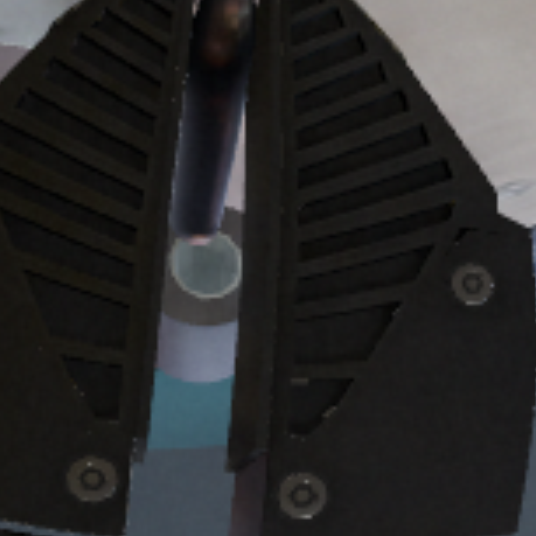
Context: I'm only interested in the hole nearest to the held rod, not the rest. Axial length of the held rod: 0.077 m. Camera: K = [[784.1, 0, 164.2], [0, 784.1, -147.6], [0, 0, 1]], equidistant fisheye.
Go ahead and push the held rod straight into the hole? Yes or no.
No. Tilt the held rod's tail end 3° left, pivoting on its leading end. Shift the held rod 3.2 mm right. Then slide it straight in.
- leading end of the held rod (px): (193, 223)
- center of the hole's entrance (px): (206, 262)
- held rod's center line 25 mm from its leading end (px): (204, 157)
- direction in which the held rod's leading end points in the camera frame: [-0.05, 0.82, 0.56]
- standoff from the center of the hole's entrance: 21.6 mm
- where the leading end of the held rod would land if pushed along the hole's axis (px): (191, 267)
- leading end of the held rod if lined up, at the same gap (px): (209, 217)
